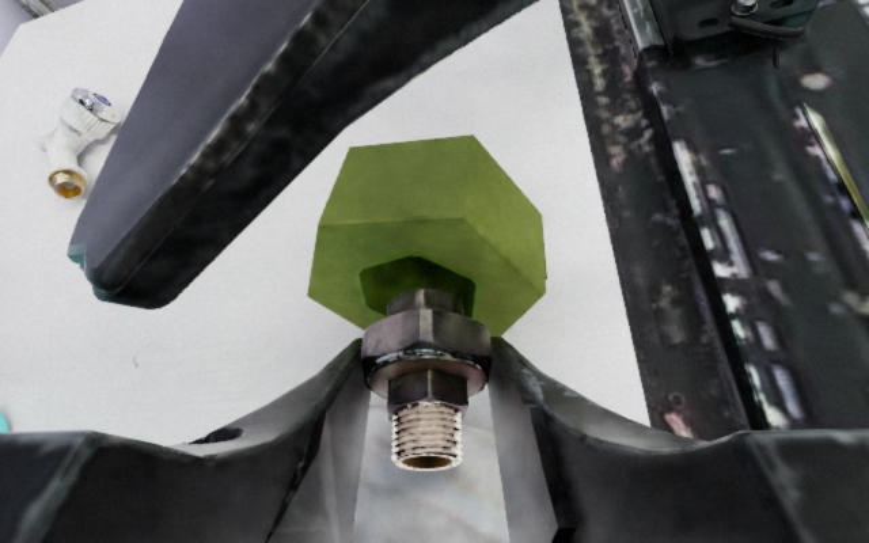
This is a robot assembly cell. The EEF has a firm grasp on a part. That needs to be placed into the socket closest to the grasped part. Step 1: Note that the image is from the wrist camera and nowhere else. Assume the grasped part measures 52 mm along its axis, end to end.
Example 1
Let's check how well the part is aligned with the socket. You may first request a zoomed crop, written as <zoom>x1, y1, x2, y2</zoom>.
<zoom>240, 193, 590, 543</zoom>
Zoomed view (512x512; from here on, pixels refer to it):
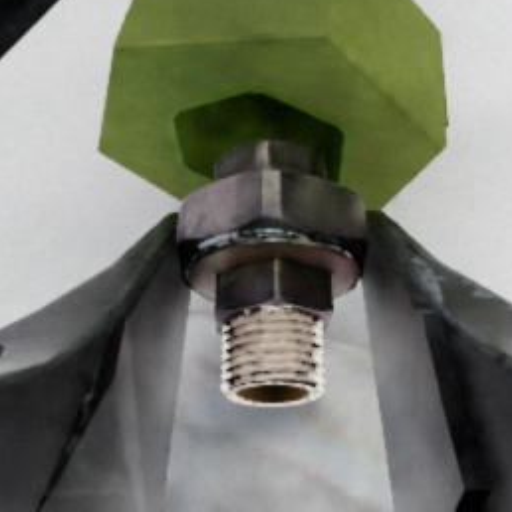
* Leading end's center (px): (272, 167)
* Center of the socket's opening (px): (259, 151)
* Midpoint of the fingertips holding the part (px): (272, 207)
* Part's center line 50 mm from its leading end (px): (272, 386)
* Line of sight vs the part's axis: 57 deg
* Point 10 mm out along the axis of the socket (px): (253, 185)
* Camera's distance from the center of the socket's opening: 15.0 cm
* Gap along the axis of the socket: 4.6 mm
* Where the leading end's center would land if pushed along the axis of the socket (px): (274, 151)
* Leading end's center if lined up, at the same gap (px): (256, 166)

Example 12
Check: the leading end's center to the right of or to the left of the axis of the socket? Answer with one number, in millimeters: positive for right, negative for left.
3.7

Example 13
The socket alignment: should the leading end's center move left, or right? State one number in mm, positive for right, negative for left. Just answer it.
-3.7

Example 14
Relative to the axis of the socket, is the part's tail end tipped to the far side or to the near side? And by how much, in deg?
Near side, 1 deg

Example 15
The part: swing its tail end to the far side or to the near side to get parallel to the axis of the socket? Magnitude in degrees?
Far side, 1 deg

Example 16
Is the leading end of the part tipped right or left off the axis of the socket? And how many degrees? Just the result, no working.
Left, 8 deg

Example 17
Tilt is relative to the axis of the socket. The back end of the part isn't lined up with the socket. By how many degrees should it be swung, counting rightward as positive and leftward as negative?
-8°

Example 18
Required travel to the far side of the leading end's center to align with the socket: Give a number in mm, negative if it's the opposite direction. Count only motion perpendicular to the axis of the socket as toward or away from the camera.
0.9

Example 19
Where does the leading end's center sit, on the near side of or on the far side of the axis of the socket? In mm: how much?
Near side, 0.9 mm
